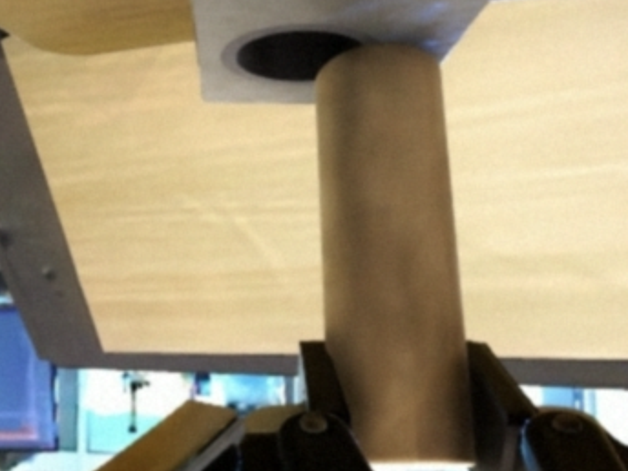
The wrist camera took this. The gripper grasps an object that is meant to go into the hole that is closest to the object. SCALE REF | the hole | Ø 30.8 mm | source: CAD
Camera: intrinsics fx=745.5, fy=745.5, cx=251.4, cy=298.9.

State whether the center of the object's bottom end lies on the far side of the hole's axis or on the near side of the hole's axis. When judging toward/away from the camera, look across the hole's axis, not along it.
Far side

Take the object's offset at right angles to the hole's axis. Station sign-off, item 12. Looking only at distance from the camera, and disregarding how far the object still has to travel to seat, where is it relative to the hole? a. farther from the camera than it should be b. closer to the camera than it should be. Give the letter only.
a

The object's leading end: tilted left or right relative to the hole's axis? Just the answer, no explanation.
Left

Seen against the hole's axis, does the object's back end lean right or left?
Right

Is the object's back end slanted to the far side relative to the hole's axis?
No

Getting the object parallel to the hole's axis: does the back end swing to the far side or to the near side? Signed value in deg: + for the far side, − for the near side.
13
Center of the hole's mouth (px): [302, 58]
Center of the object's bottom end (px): [377, 78]
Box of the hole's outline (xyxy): [235, 30, 369, 81]
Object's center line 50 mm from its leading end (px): [390, 280]
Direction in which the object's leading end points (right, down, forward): [-0.01, -0.96, 0.28]
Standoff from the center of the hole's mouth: 3 mm
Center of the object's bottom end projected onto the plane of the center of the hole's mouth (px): [376, 65]
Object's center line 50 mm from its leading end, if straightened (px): [378, 289]
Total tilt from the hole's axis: 13°
